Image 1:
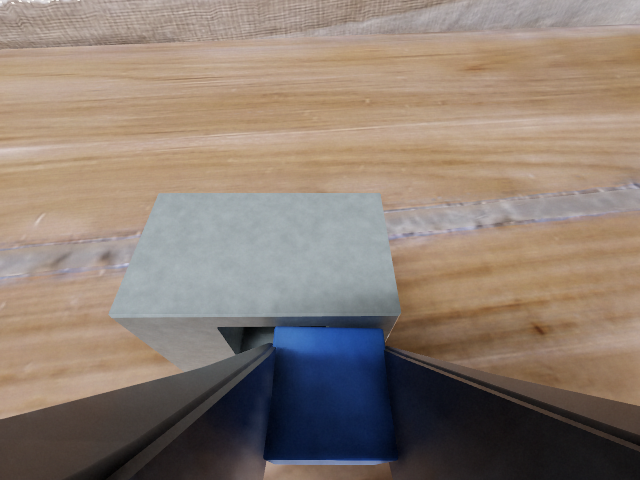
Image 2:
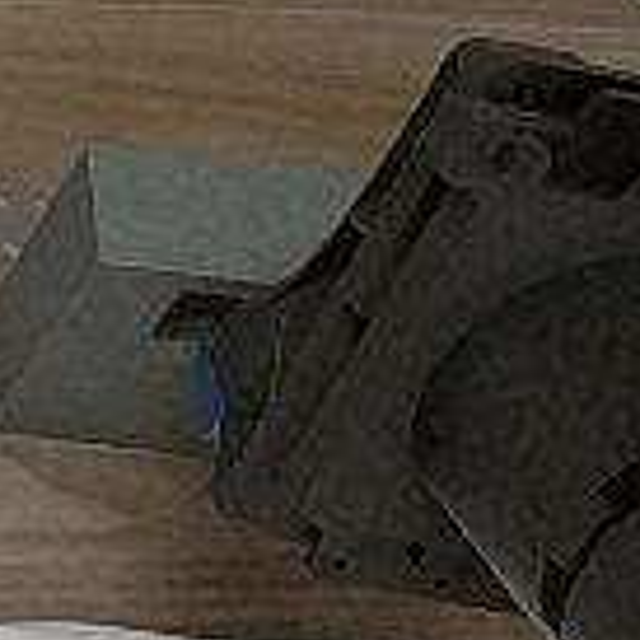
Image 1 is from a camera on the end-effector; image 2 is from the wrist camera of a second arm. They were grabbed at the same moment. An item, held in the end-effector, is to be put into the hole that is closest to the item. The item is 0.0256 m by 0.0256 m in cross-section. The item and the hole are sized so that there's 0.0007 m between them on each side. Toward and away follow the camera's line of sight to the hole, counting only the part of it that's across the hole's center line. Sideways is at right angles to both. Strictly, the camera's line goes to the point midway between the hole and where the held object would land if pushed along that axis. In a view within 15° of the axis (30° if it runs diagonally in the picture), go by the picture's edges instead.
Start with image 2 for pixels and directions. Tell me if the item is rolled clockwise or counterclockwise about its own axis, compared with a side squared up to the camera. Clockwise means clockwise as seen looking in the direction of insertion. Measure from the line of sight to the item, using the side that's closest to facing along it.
Clockwise
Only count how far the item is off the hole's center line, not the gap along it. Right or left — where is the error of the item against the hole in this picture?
Right
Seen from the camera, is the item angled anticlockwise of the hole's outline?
No
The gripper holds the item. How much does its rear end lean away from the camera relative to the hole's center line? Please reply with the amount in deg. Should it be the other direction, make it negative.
-1.1
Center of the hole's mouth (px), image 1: [278, 344]
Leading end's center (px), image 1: [326, 344]
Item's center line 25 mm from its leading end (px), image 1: [327, 459]
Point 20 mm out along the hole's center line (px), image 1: [272, 429]
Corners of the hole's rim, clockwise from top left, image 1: [216, 326], [329, 326], [326, 358], [238, 359]
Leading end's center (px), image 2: [271, 334]
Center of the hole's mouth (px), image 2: [212, 330]
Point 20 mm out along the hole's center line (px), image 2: [221, 396]
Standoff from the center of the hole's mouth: 0.0009 m
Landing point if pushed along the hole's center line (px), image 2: [270, 331]
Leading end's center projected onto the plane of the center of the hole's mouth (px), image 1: [326, 341]
